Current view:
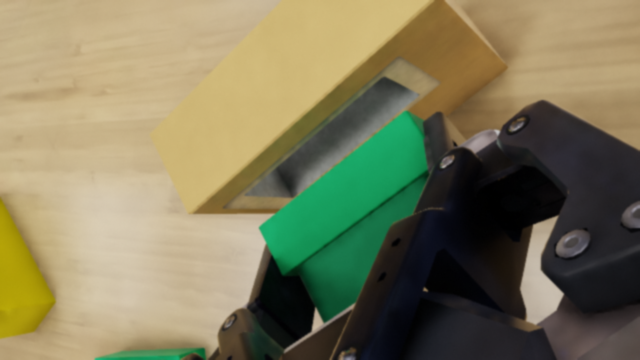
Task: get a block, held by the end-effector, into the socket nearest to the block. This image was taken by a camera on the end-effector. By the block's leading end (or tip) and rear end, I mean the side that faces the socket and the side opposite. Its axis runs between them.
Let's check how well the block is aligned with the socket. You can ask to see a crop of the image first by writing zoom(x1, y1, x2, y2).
zoom(100, 0, 450, 350)
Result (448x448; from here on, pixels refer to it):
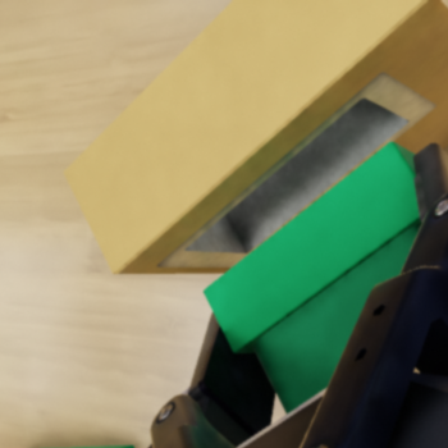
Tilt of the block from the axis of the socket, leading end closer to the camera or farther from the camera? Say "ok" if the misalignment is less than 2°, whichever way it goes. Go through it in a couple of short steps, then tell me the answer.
Leading end at (319, 228)
20 mm back along its center line: (357, 291)
If it were straight, that would be at (359, 291)
The difference has a component of 1.0 px closer to the camera
At about 0.81 px/mm, that's 1.0 / 0.81 = 1.2 mm
Its rear end leans asin(1.2 / 20) = 3° that way, so its leading end points farther from the camera
So: Farther
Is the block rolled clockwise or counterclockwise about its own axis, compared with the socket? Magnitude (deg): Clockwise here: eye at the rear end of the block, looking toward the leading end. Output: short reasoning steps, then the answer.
Across its leading end, its midline runs from (235, 293) to (415, 154)
Matched to the socket, that would run from (236, 293) to (414, 153)
So it's rolled about 1° clockwise
So: 1° clockwise
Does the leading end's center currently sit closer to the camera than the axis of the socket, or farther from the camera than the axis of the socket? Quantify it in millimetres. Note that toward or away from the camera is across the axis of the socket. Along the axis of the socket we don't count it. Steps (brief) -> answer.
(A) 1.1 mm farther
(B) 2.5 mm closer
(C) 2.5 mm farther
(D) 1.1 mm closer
Leading end at (319, 228), socket at (297, 185)
Gap along the axis ≈ 14.5 mm
Pushed straight in, it lands at (293, 184)
Its miss has a component of 3.4 px closer to the camera
Scale that way ≈ 1.35 px/mm
Offset = 3.4 / 1.35 = 2.5 mm
So: B
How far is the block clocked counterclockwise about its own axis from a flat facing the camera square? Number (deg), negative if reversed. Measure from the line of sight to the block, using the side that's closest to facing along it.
20
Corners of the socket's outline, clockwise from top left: (183, 250), (363, 97), (410, 121), (247, 253)
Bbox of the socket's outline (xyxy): [183, 97, 410, 253]
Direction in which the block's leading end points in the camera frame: [-0.45, -0.81, 0.38]
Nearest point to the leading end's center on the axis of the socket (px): (324, 228)
